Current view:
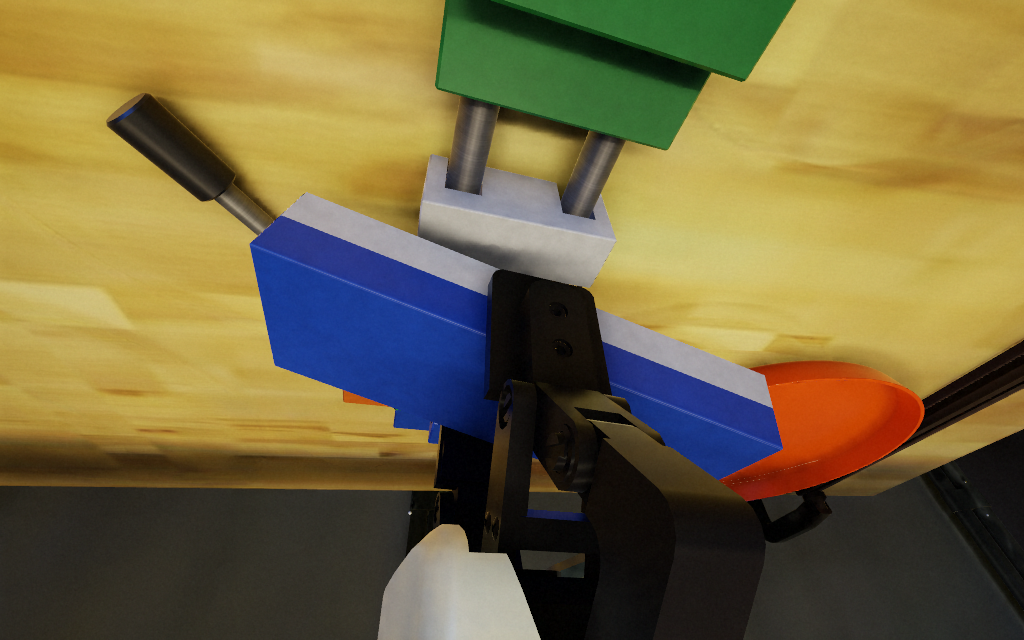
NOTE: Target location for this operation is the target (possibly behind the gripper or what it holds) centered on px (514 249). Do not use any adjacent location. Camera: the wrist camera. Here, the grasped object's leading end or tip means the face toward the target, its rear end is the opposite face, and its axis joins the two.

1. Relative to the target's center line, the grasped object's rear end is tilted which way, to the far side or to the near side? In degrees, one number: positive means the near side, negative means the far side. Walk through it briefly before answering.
Leading end at (518, 340)
10 mm back along its center line: (513, 361)
If it were straight, that would be at (520, 362)
The difference has a component of 0.8 px to the near side
At about 1.65 px/mm, that's 0.8 / 1.65 = 0.5 mm
Its rear end leans asin(0.5 / 10) = 3° that way, so its leading end points to the far side
Answer: 3

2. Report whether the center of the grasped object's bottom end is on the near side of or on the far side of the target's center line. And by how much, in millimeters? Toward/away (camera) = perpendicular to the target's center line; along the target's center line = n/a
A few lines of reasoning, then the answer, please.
Leading end at (518, 340), target at (514, 249)
Gap along the axis ≈ 35.3 mm
Pushed straight on, it lands at (514, 276)
Its miss has a component of 26.7 px to the far side
Scale that way ≈ 1.84 px/mm
Offset = 26.7 / 1.84 = 14.5 mm
Answer: Far side, 14.5 mm

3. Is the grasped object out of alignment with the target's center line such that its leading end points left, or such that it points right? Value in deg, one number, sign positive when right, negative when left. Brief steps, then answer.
Leading end at (518, 340)
10 mm back along its center line: (513, 361)
If it were straight, that would be at (520, 362)
The difference has a component of 6.8 px left
At about 2.8 px/mm, that's 6.8 / 2.8 = 2.4 mm
Its rear end leans asin(2.4 / 10) = 14° that way, so its leading end points right
Answer: 14

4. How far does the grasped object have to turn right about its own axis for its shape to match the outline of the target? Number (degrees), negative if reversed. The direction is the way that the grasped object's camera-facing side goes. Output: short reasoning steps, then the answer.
Across its leading end, its midline runs from (310, 259) to (708, 413)
Matched to the target, that would run from (311, 272) to (718, 405)
So it's rolled about 5° right
Answer: -5

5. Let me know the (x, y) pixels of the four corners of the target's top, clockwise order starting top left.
(419, 201), (618, 237), (591, 288), (414, 260)

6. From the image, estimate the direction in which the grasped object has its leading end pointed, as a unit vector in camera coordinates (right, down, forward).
[0.21, -0.71, 0.67]

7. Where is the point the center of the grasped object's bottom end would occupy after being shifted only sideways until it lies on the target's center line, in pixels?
(519, 313)
